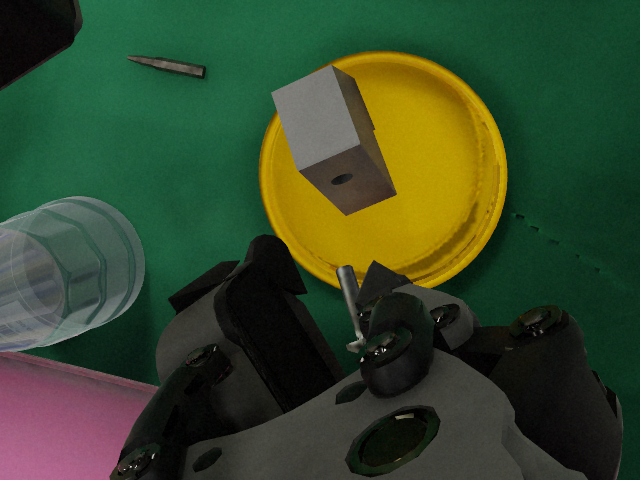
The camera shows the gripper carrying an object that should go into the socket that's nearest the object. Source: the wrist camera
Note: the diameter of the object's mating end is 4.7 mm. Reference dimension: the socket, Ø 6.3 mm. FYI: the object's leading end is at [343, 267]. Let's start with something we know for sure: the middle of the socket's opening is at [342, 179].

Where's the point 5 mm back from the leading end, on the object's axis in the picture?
[349, 284]
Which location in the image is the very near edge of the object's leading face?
[342, 265]
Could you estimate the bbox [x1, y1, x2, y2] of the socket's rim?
[331, 173, 353, 184]
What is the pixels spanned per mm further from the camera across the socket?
1.4
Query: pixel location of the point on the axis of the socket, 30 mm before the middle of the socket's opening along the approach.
[377, 279]
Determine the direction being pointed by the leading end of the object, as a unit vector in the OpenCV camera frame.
[-0.31, -0.93, 0.19]
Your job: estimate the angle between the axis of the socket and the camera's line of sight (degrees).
68
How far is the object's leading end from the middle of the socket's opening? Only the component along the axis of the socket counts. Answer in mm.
23 mm
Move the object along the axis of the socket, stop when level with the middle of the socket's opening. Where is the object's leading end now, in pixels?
[317, 191]
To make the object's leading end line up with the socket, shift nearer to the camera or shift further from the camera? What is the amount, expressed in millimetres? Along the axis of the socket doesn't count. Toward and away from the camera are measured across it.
2 mm nearer
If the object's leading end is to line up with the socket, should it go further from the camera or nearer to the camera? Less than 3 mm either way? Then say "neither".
neither
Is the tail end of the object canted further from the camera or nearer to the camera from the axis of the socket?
Further
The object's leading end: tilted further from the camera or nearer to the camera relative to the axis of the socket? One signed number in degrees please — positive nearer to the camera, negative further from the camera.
7
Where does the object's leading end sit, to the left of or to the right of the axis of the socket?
Left
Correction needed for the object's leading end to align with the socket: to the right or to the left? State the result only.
Right
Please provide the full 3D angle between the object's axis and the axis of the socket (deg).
7
